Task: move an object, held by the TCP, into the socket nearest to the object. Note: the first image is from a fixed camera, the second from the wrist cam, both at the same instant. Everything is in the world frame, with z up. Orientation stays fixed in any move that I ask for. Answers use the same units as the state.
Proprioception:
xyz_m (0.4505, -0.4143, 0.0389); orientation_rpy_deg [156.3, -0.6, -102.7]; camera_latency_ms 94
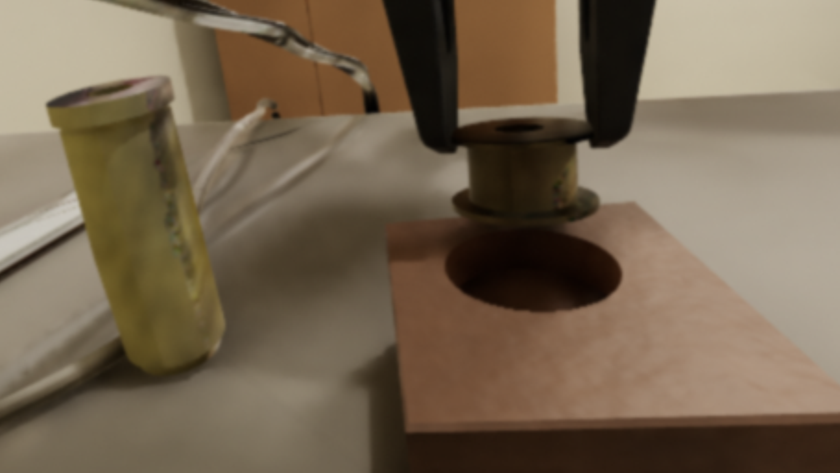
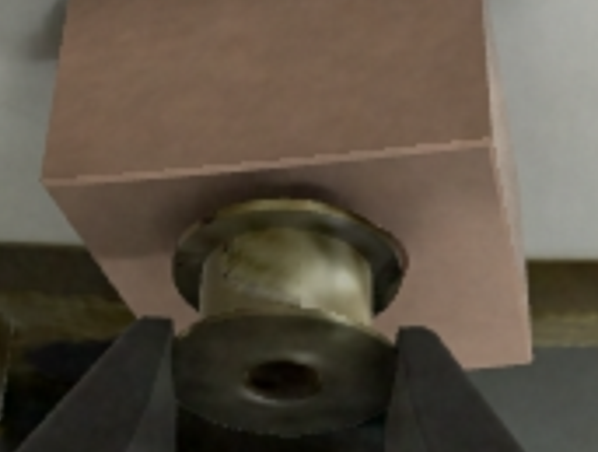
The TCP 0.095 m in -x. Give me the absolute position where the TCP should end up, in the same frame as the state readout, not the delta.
(0.3555, -0.4143, 0.0389)
